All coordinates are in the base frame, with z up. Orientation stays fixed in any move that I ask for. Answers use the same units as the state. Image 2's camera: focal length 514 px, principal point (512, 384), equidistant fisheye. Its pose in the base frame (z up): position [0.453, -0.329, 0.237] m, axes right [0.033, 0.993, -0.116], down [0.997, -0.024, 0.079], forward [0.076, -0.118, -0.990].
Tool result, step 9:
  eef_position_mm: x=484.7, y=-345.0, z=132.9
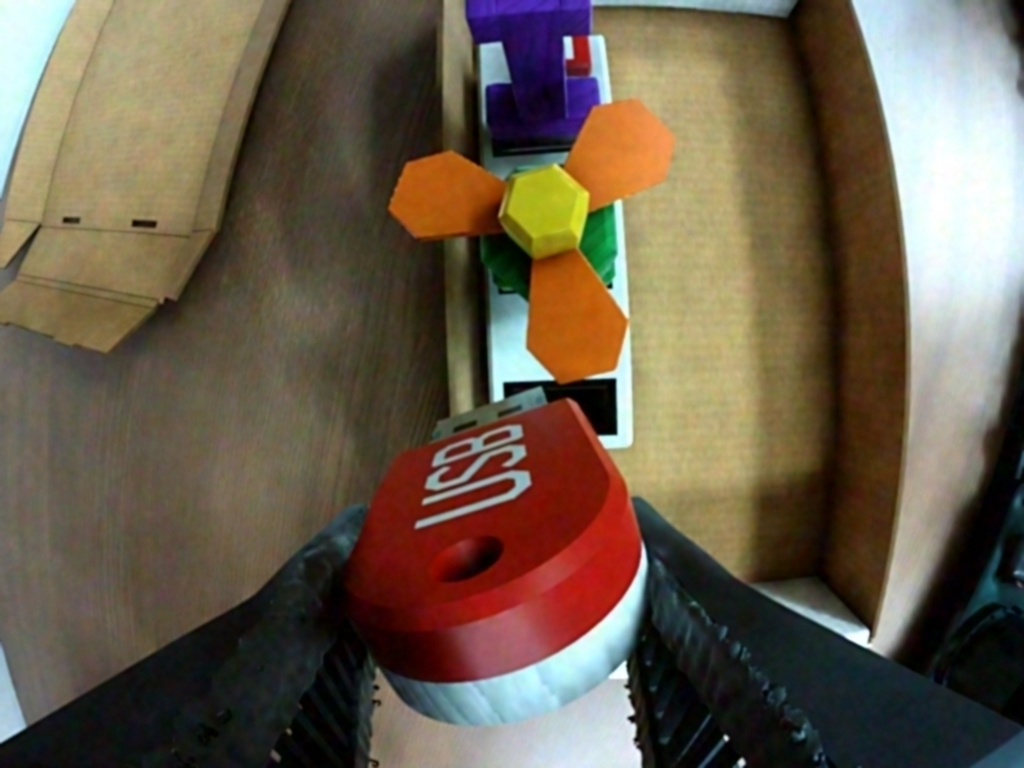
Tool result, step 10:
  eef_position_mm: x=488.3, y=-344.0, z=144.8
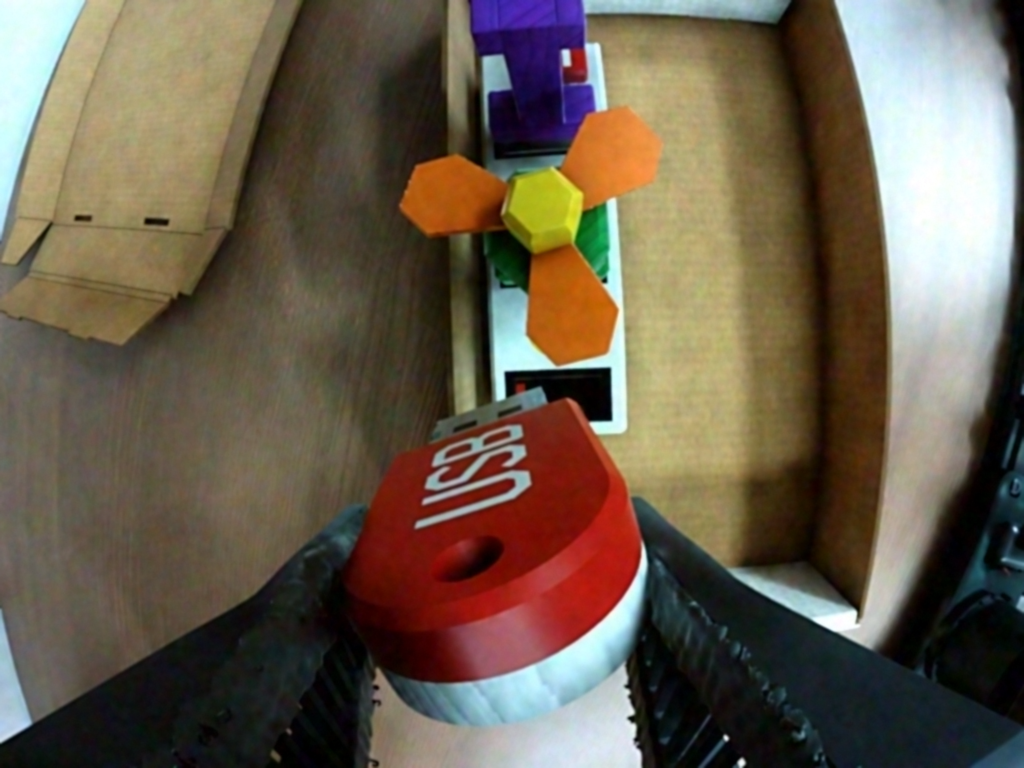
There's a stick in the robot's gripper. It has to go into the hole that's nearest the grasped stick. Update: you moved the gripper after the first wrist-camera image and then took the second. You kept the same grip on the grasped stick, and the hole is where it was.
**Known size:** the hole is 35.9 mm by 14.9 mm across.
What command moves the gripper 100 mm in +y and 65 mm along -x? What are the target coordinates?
x=423.3, y=-244.0, z=144.8

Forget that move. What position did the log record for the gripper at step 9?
x=484.7, y=-345.0, z=132.9
